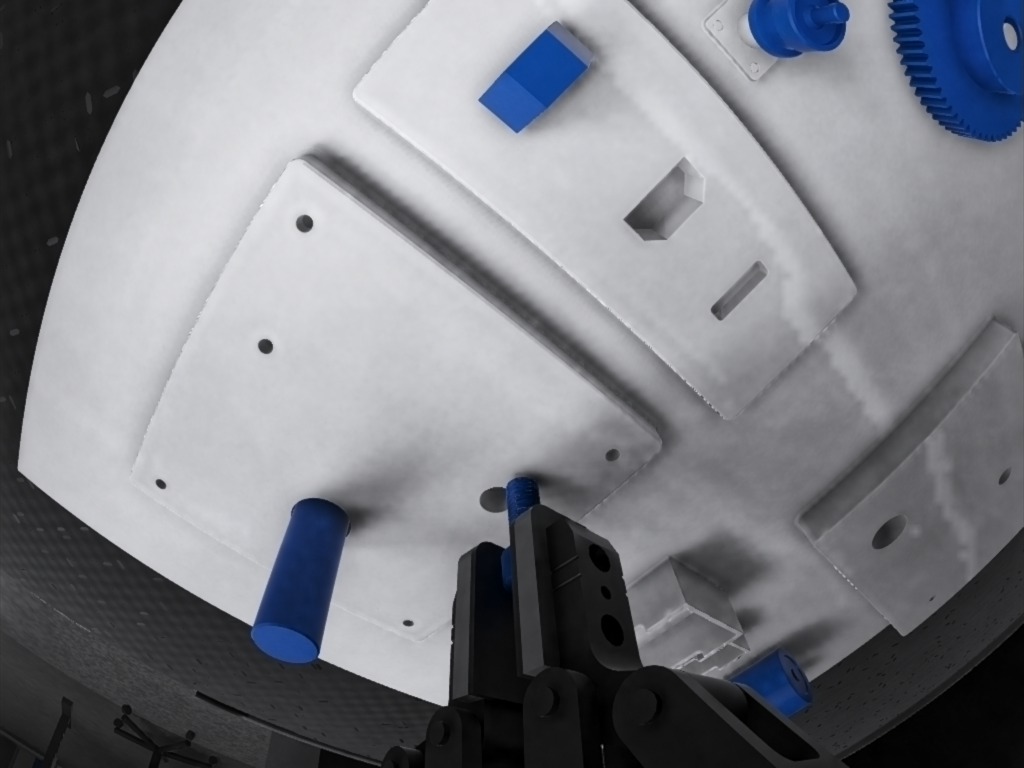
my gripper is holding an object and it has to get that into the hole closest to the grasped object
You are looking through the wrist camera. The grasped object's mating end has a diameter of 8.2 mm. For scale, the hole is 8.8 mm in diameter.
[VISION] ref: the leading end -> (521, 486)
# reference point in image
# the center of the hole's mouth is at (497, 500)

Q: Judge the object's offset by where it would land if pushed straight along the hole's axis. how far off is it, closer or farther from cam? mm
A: closer, 5 mm
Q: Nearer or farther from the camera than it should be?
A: nearer
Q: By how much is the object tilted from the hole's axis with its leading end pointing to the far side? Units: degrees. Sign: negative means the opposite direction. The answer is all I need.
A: -11
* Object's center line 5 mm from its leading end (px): (523, 501)
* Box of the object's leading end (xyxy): [505, 475, 538, 496]
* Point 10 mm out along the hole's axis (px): (498, 526)
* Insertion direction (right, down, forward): [-0.07, -0.48, 0.88]
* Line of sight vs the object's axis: 51 deg
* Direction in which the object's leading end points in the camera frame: [-0.07, -0.64, 0.77]
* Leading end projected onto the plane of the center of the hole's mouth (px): (521, 482)
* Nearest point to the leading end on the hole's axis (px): (497, 504)
